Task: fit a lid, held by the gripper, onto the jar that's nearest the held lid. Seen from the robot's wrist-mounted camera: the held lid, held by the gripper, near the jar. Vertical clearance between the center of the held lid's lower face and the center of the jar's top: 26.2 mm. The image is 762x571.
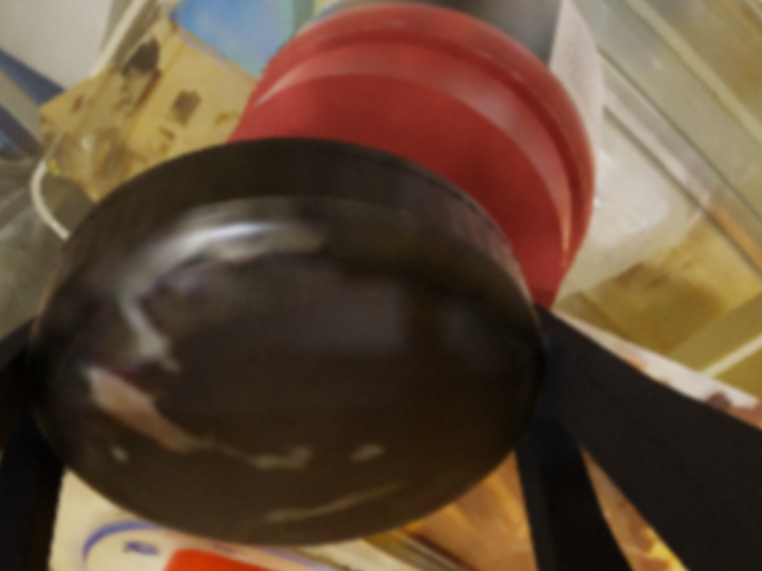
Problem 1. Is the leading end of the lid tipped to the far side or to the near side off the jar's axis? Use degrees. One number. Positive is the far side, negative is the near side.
8

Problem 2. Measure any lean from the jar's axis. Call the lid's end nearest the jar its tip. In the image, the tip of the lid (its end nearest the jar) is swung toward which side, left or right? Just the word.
left

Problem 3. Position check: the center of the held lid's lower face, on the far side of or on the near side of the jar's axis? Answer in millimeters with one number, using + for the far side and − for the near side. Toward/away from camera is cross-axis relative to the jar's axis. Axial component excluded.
3.1

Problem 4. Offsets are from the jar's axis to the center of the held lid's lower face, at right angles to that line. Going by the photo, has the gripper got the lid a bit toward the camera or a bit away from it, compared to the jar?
A bit away from the camera, 3.1 mm.

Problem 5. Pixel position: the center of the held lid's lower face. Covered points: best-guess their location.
(285, 348)

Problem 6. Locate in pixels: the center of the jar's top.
(378, 245)

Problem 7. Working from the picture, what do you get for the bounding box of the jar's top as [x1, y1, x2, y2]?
[212, 74, 564, 380]

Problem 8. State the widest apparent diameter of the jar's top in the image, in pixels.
368 px

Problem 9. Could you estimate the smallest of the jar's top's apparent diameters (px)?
289 px

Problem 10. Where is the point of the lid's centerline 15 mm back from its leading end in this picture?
(287, 430)

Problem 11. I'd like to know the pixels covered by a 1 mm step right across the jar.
6.0

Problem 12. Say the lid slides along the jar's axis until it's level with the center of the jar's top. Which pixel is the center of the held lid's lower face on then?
(345, 244)
